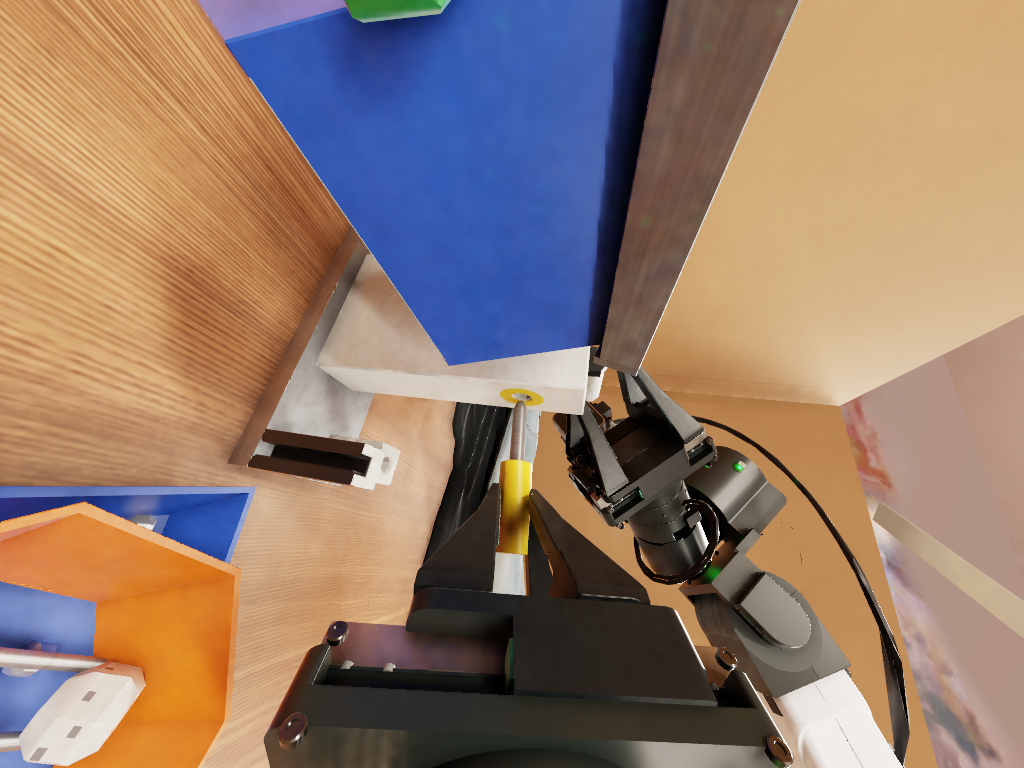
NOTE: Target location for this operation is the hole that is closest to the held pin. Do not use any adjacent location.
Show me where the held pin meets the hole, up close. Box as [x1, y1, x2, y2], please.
[470, 360, 570, 460]
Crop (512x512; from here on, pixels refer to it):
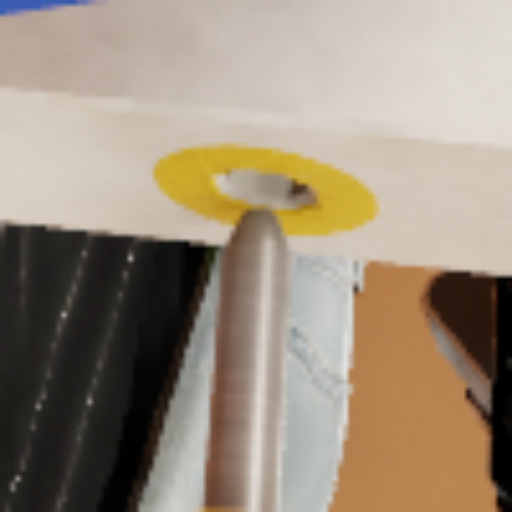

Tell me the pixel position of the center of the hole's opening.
[264, 191]

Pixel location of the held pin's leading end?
[259, 214]

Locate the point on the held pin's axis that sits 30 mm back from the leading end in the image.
[242, 473]

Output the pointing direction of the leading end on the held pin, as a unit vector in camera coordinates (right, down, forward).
[0.07, -0.87, 0.48]

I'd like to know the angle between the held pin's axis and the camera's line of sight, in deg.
64°

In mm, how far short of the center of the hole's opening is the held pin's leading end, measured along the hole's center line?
2.9 mm

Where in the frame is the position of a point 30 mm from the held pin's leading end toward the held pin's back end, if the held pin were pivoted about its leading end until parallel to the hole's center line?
[215, 477]

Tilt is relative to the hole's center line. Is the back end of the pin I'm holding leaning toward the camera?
Yes.

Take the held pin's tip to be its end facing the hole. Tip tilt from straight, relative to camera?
6° away from the camera.

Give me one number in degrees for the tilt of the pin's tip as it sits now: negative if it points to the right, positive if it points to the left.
+5°
